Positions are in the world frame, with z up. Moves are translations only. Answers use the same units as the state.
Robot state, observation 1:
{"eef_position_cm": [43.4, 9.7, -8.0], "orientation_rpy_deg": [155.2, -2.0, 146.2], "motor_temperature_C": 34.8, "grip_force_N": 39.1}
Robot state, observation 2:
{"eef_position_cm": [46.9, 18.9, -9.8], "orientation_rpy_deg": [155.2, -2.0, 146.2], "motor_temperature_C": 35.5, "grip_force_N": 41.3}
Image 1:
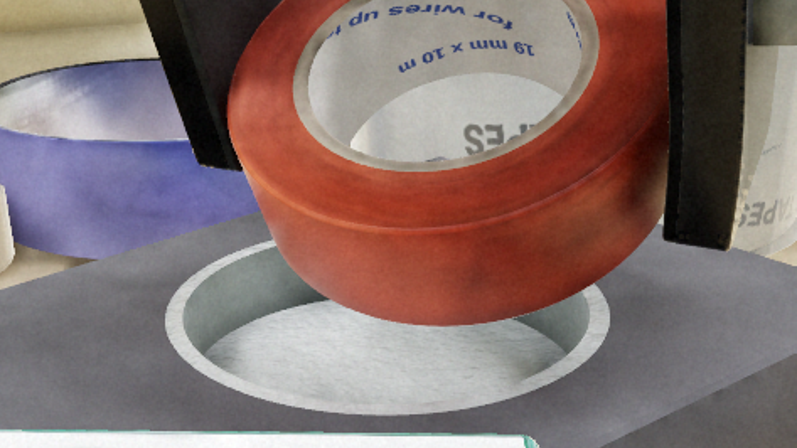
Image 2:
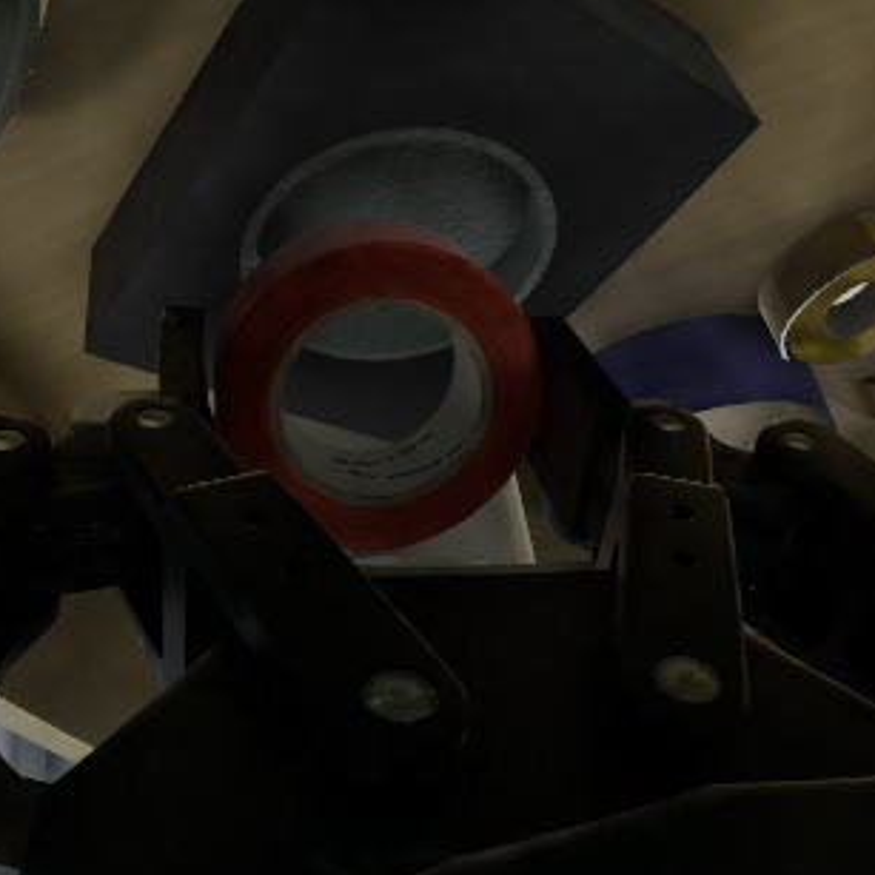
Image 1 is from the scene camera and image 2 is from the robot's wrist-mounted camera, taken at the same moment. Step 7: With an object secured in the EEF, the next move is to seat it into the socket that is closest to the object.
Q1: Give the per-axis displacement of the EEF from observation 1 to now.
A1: [3.5, 9.2, -1.8]
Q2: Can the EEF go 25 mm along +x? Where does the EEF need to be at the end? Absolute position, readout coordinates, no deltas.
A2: [49.4, 18.9, -9.8]
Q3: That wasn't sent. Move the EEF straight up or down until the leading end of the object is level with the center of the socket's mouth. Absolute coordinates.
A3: [46.9, 18.9, -11.7]
